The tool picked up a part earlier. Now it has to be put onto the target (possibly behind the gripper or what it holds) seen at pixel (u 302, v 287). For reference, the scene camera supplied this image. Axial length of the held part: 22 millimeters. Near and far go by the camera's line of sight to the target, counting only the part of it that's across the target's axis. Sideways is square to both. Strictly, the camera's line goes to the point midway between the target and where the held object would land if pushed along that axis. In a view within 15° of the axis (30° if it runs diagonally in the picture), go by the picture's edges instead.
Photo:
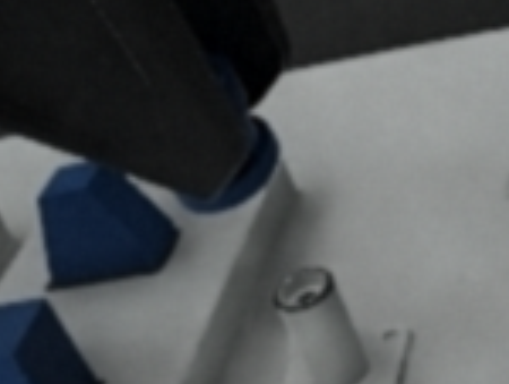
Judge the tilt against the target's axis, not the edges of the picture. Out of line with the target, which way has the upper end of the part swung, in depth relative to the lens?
Toward the lens
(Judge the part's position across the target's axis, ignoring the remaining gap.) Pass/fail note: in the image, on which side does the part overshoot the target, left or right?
Left
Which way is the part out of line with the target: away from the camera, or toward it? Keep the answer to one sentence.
It is out of line away from the camera.
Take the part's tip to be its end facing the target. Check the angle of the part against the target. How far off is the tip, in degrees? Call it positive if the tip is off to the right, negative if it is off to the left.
+5.6°
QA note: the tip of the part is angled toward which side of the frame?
Right
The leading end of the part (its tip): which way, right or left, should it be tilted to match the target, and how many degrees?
Left, 5.6°
